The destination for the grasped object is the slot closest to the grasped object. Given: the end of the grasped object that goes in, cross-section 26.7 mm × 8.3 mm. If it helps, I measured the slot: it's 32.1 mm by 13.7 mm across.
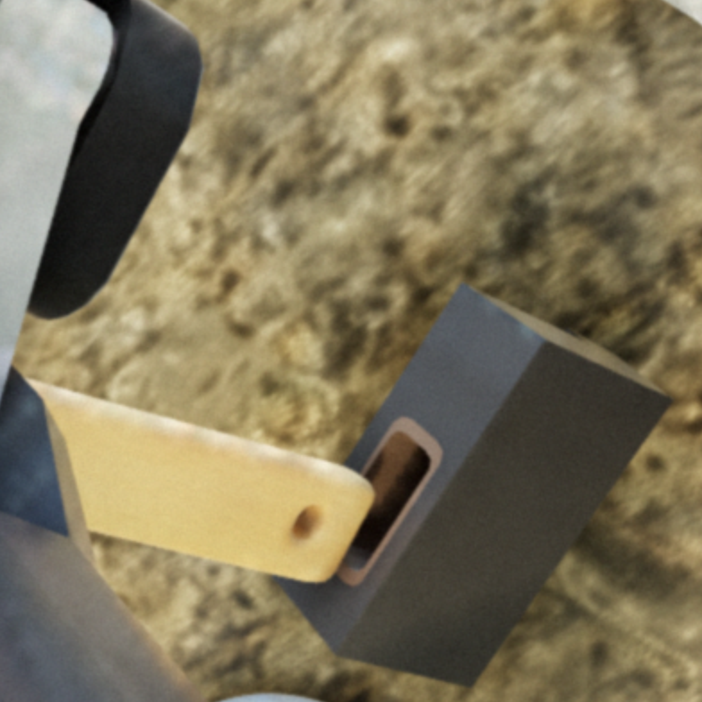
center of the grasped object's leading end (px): (344, 528)
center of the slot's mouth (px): (377, 500)
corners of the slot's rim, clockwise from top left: (397, 425), (435, 460), (358, 577), (323, 538)
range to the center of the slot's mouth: 29.9 cm
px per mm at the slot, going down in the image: 4.5
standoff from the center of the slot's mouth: 2 mm
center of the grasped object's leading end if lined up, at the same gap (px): (371, 498)
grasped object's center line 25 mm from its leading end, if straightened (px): (266, 504)

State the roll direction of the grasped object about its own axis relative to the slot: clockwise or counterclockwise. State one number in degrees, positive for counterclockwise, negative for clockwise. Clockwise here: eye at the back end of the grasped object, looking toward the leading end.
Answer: 6

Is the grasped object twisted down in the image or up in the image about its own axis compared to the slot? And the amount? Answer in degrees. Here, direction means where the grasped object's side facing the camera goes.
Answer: 6° up

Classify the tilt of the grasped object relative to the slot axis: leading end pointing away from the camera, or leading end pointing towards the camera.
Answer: away

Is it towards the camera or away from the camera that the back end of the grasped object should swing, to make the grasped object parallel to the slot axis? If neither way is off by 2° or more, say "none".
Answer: away

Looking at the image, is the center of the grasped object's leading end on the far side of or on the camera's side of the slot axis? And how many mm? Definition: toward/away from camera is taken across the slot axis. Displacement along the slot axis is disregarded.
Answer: 5 mm to the far side

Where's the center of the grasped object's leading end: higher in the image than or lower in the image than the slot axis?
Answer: lower

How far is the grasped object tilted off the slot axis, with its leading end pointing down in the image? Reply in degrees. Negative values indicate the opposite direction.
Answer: -1
